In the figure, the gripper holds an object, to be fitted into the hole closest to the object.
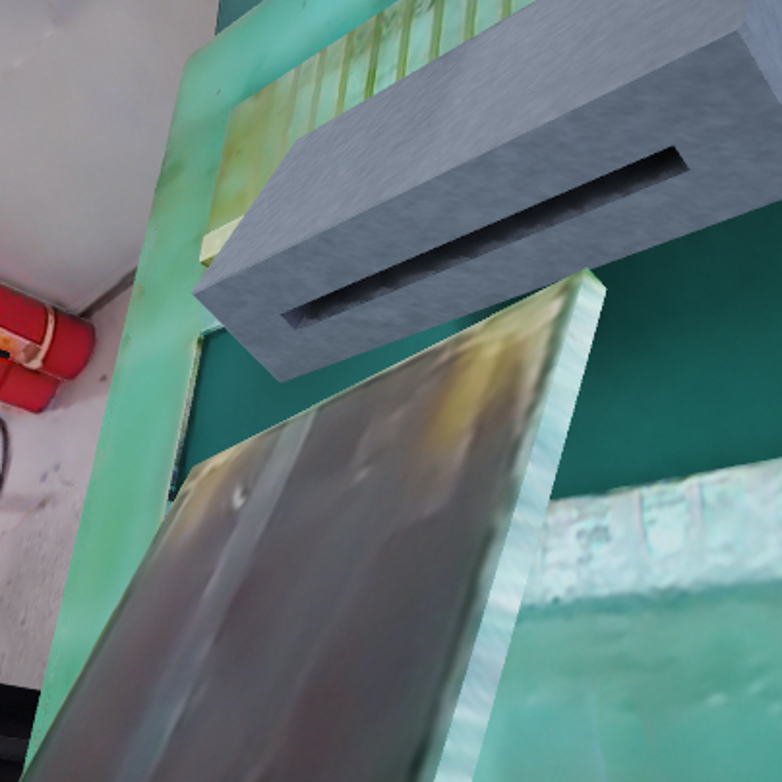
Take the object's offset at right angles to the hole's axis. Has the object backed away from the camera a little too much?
No

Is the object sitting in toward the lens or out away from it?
in

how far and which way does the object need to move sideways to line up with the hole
3.0 mm right

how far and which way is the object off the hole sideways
3.0 mm left

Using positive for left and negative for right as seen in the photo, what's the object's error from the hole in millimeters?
+3.0 mm

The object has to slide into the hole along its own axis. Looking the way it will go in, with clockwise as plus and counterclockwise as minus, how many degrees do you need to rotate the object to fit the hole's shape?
+6°
